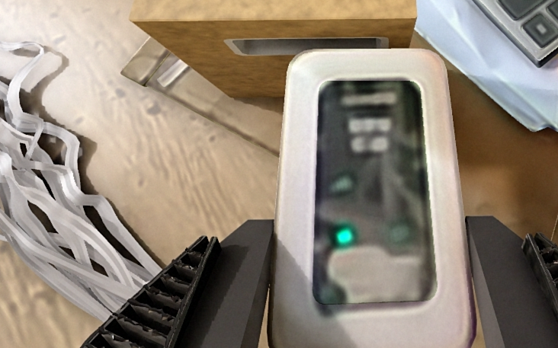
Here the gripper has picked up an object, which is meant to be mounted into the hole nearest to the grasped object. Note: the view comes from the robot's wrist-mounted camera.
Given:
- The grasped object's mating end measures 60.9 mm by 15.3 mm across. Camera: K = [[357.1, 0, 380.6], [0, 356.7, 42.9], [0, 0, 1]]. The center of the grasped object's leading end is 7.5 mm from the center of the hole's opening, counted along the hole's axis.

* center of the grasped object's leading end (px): (366, 52)
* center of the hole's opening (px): (309, 46)
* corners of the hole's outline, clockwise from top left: (230, 39), (382, 37), (380, 52), (243, 55)
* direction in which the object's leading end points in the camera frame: [-0.03, -0.92, 0.38]
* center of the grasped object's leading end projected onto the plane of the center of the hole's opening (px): (366, 35)
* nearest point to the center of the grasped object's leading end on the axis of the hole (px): (308, 62)

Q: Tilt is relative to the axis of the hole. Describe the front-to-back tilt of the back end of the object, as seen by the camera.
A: Leaning away from the camera

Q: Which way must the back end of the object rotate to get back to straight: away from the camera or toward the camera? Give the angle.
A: Toward the camera, 2°

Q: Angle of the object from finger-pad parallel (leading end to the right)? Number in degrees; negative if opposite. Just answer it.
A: -1

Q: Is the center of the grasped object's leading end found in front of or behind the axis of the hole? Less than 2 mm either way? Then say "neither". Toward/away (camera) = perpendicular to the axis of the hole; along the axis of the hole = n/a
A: in front

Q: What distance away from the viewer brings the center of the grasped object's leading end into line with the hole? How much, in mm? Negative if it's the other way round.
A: 12.3
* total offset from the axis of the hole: 26.7 mm
